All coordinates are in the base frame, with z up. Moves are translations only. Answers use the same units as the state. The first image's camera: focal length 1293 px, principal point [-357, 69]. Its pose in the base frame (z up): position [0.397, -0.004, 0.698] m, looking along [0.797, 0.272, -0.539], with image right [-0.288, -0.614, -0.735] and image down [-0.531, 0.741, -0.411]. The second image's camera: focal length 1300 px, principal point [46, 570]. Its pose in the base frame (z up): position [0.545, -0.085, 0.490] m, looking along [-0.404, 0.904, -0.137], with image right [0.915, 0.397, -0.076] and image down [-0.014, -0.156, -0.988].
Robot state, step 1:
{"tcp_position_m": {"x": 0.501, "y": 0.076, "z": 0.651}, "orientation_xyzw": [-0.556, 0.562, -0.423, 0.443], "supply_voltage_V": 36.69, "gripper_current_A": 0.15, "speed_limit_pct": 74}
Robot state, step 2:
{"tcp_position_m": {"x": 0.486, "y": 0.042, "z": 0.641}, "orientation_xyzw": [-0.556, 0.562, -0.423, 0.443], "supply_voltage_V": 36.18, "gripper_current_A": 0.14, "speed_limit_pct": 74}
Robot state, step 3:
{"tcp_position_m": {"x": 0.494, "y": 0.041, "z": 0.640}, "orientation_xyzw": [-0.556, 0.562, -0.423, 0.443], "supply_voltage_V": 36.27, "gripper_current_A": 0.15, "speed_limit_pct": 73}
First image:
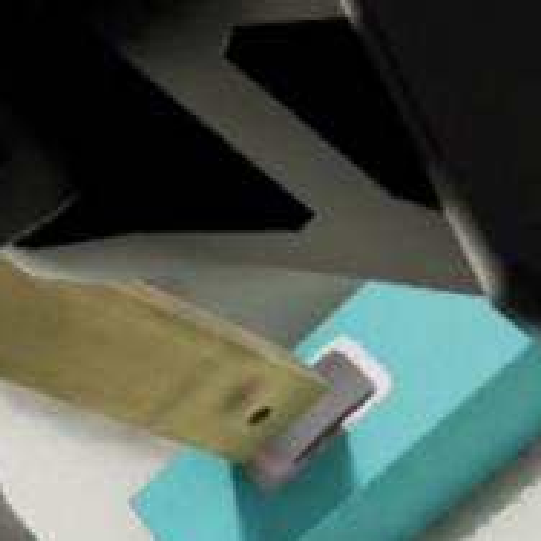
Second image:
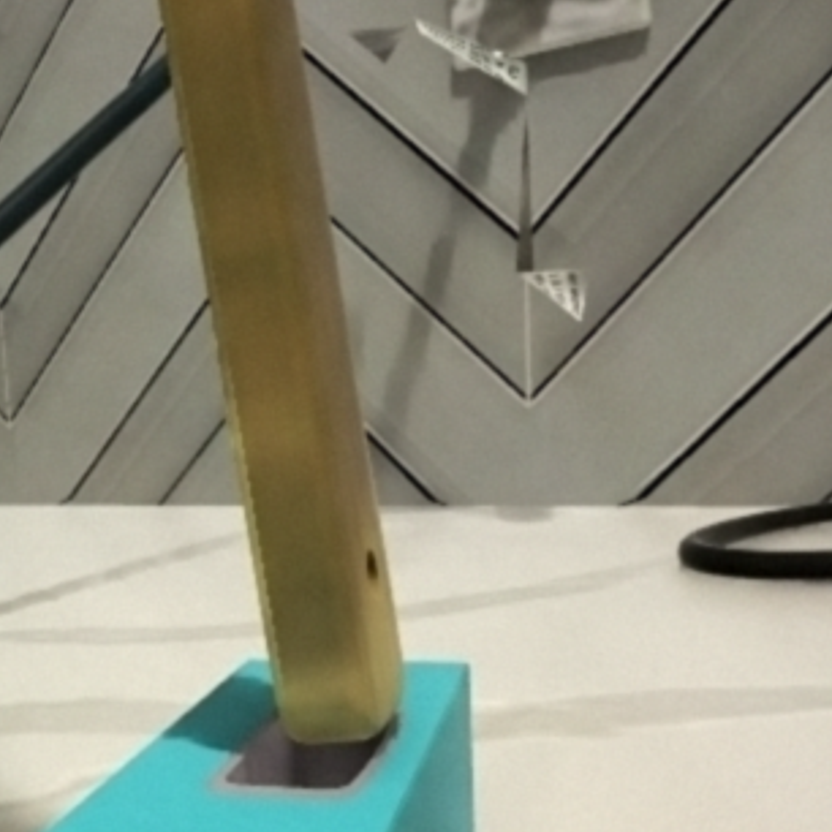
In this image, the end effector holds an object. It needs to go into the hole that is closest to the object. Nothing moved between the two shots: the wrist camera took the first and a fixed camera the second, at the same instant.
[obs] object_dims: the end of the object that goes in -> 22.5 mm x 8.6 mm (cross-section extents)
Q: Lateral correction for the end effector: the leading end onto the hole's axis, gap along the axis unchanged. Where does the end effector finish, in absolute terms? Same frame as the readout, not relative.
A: {"x": 0.491, "y": 0.037, "z": 0.640}

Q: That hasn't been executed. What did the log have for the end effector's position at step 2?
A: {"x": 0.486, "y": 0.042, "z": 0.641}

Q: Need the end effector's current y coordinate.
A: 0.041
